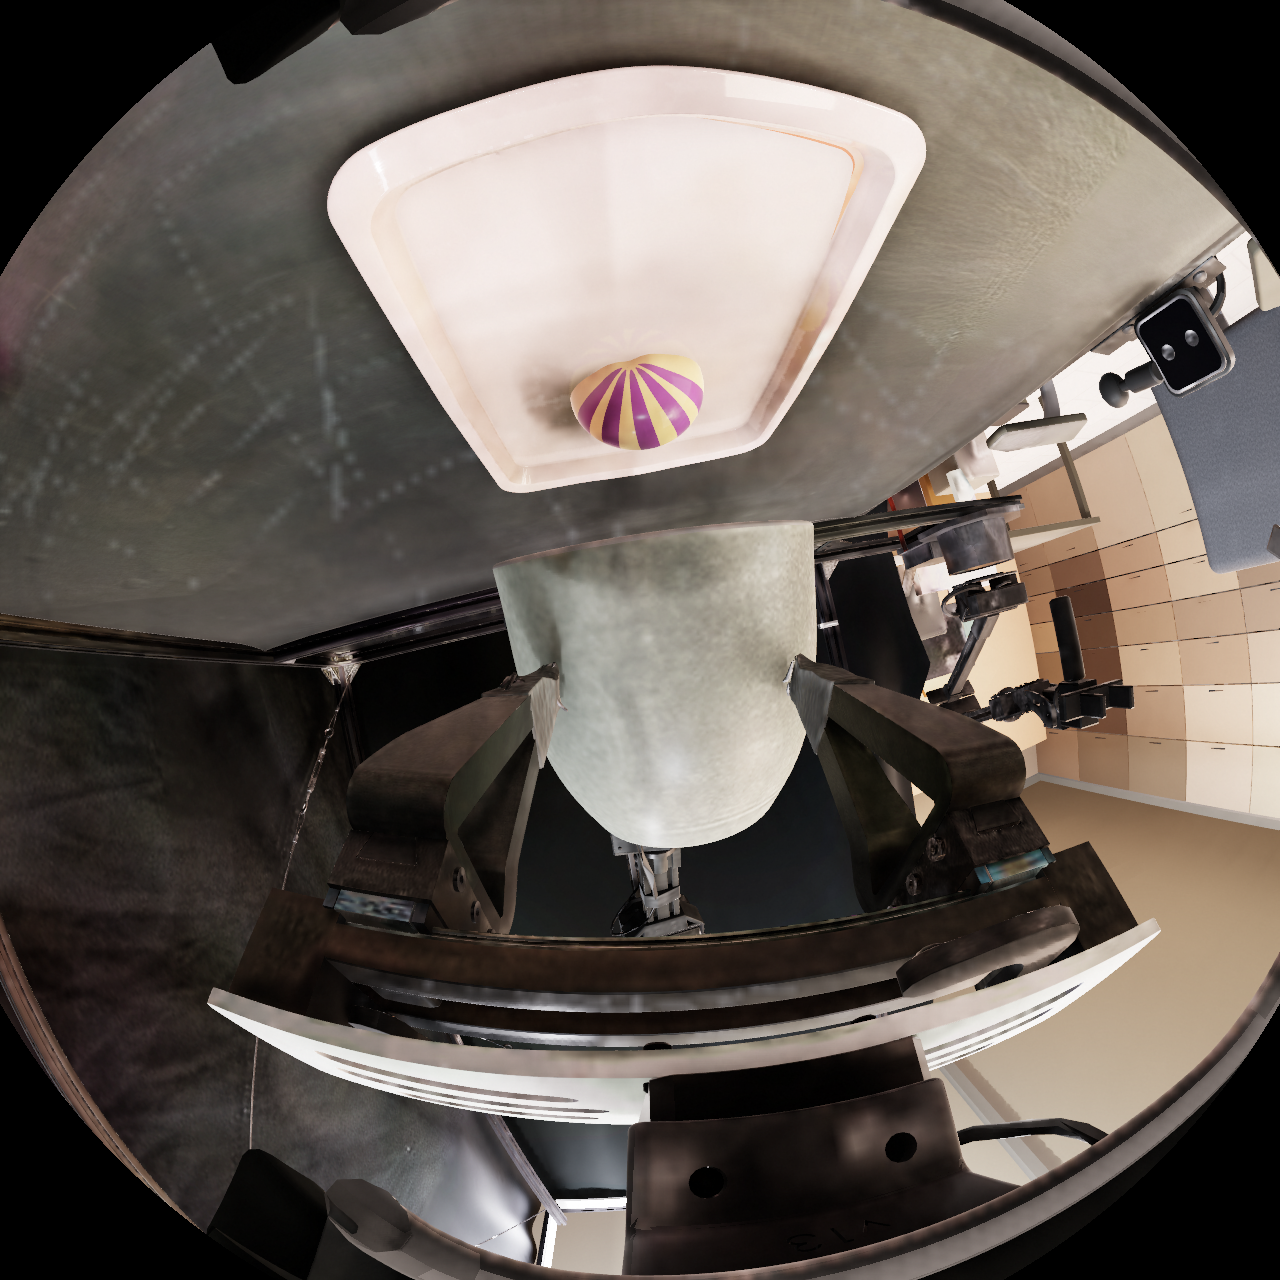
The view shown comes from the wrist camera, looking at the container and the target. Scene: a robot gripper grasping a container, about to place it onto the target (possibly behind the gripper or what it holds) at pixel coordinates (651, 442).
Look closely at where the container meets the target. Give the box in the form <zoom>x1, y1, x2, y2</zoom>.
<zoom>330, 190, 880, 740</zoom>
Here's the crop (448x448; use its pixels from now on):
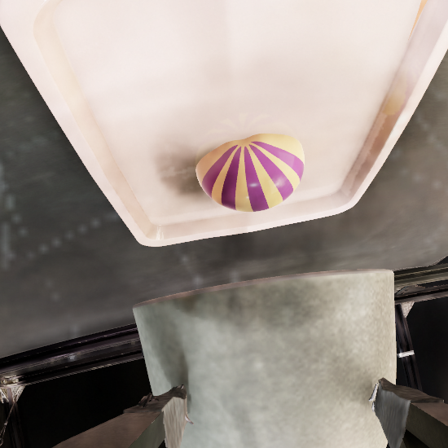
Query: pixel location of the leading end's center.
(263, 285)
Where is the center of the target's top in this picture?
(261, 205)
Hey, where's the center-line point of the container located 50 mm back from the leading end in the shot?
(276, 386)
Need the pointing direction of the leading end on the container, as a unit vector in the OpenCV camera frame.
[-0.13, -0.98, -0.14]
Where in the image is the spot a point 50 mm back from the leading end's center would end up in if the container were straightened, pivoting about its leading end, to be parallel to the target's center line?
(286, 387)
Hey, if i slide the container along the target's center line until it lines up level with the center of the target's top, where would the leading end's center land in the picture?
(246, 211)
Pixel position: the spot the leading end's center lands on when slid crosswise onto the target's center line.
(280, 280)
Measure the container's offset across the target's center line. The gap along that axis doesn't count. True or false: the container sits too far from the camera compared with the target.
True
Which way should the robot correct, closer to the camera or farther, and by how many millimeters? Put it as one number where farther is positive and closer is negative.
-2.4 mm
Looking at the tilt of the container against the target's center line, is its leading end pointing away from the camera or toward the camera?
Toward
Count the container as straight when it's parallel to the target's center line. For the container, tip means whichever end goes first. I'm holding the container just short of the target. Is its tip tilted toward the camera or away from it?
Toward the camera.
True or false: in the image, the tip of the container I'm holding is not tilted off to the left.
True
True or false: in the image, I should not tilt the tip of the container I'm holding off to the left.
False
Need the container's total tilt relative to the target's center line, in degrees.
13 degrees
